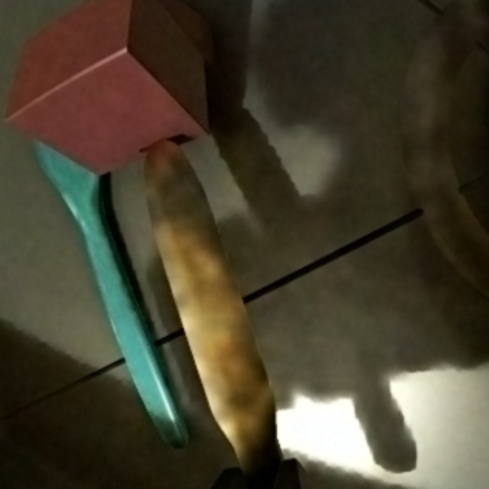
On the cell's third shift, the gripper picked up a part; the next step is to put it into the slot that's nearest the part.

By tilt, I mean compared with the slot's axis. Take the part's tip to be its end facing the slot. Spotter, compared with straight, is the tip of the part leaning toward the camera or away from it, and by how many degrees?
Toward the camera, 6°
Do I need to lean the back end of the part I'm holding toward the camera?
Yes.
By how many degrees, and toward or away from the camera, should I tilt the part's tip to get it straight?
6 degrees, away from the camera.
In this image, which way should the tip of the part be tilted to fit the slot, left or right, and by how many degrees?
Right, 14 degrees
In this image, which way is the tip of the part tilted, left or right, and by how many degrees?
Left, 14 degrees
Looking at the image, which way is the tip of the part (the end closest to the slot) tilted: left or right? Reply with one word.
left
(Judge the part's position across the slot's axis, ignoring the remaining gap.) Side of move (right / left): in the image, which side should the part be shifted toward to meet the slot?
Right
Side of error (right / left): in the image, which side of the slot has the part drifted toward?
Left
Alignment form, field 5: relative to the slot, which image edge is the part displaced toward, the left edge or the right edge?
Left edge
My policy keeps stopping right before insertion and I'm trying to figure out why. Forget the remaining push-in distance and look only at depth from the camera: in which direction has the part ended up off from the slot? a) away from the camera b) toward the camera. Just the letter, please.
b
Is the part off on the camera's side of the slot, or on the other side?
the camera's side
